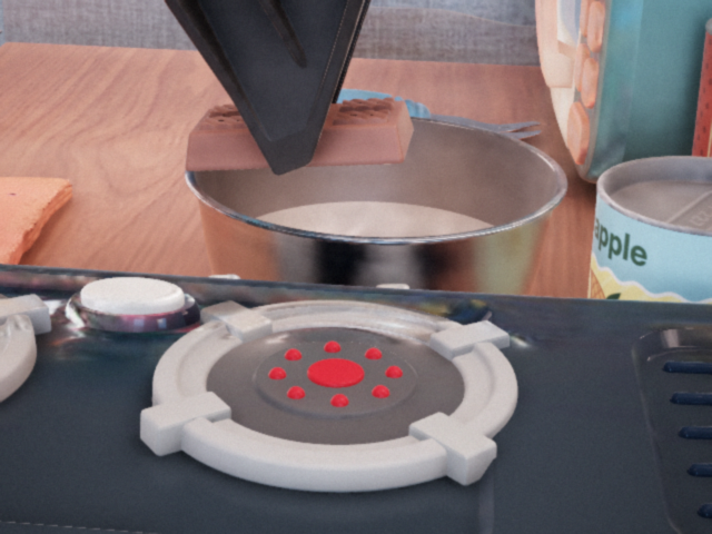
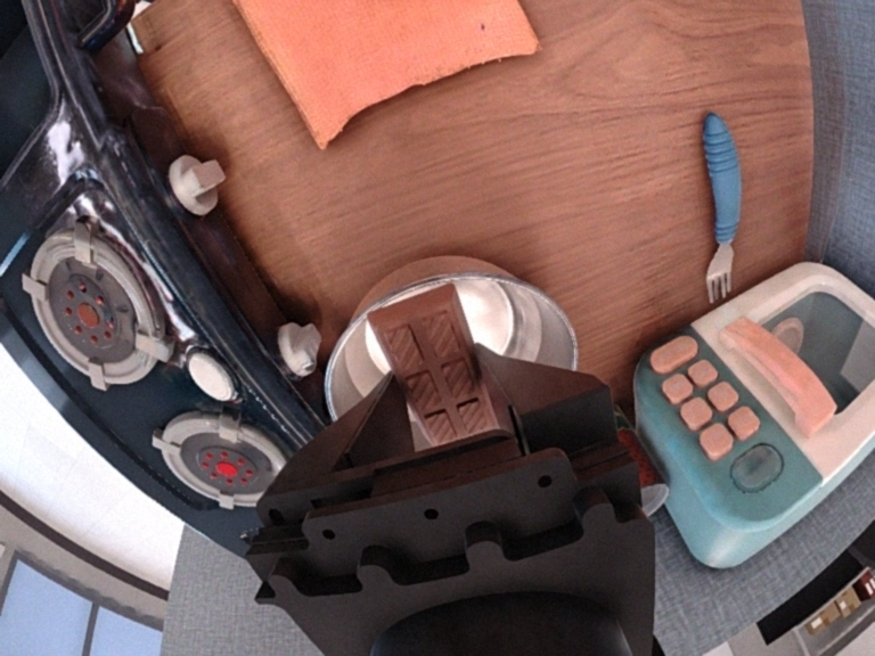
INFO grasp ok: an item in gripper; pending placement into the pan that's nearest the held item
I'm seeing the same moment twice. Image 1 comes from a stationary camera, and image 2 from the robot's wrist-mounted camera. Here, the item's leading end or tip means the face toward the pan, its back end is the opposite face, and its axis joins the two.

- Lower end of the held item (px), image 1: [301, 150]
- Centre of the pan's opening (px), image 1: [376, 169]
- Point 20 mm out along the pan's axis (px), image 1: [378, 107]
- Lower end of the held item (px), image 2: [437, 367]
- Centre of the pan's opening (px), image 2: [458, 393]
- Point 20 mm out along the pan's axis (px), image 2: [467, 425]
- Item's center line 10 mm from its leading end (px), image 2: [440, 382]
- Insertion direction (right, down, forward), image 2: [-0.15, -0.55, 0.82]
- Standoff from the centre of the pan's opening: 5.6 mm
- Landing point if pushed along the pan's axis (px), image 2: [435, 359]
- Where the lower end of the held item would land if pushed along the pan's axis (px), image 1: [301, 167]
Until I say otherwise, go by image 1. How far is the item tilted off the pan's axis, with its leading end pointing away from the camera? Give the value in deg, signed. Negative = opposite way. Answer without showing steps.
-1.3
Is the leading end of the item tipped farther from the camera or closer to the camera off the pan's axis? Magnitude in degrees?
Closer, 1.3°
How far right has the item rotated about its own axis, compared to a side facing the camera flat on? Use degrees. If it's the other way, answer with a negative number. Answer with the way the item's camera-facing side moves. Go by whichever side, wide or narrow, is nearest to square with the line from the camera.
-11.0
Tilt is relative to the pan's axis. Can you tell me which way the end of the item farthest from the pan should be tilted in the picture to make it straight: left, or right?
Right
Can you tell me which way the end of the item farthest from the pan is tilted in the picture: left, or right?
Left
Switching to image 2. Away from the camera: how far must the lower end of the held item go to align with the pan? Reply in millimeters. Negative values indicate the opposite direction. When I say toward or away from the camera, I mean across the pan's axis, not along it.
22.6
